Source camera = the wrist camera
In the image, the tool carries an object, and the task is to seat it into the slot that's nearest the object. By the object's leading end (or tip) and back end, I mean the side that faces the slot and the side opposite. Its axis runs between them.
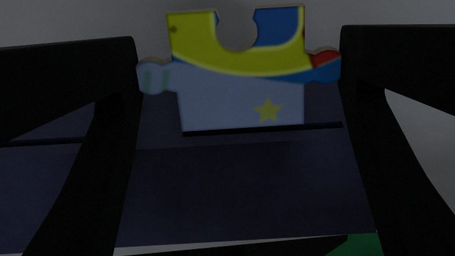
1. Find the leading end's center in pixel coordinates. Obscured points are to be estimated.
(242, 125)
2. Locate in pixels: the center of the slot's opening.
(262, 129)
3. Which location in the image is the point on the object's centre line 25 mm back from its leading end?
(236, 24)
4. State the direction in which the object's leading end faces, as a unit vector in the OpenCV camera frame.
[0.05, 0.91, 0.42]
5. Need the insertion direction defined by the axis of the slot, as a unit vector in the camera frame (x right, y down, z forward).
[0.05, 0.88, 0.47]
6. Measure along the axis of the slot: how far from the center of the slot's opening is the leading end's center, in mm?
14.7 mm
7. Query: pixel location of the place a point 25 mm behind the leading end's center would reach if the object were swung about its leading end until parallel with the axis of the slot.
(235, 26)
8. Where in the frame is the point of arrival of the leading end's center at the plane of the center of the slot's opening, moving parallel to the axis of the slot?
(246, 172)
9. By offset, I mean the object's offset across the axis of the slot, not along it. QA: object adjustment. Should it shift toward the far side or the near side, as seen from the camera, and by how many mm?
Far side, 19.0 mm
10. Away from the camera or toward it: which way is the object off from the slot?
toward
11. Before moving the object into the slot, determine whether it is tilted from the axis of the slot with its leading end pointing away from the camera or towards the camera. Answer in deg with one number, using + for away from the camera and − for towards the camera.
-3
